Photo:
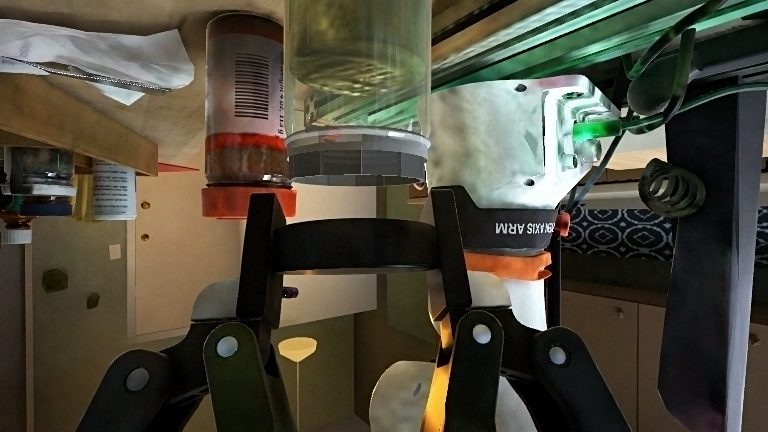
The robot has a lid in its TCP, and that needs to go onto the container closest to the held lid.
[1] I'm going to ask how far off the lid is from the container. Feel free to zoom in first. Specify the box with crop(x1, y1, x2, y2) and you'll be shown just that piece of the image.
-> crop(250, 80, 510, 340)
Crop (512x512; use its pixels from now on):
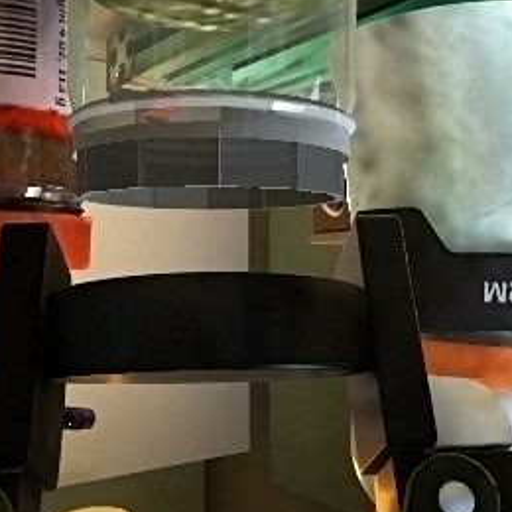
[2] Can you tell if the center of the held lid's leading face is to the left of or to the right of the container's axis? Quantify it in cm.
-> 0.05 cm left
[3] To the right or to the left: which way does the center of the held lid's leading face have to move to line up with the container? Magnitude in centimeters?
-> 0.05 cm right
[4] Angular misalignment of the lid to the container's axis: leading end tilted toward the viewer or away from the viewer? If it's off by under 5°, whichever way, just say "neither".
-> Away
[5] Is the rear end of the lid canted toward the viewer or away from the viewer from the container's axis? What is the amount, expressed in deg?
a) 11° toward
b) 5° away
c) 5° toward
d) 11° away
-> a
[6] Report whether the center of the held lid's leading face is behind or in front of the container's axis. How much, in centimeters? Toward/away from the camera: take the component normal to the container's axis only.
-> Unclear from this view: probably between 1.50 cm in front and 0.00 cm. I'd look again from closer, or from another side.
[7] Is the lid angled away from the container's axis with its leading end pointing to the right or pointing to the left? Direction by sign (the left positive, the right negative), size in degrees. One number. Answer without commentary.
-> 1
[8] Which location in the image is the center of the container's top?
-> (212, 199)
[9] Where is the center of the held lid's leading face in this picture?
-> (209, 299)
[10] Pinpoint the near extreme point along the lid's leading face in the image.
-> (208, 270)
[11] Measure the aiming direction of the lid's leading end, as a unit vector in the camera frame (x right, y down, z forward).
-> [-0.03, -0.98, 0.18]
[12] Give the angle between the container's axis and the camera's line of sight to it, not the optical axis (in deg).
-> 85
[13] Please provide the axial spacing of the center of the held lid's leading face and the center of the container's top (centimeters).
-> 1.64
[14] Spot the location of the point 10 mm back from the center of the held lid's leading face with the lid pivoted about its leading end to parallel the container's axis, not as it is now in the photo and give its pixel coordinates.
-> (209, 361)
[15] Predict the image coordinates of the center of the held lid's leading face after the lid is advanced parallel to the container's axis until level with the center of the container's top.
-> (209, 197)
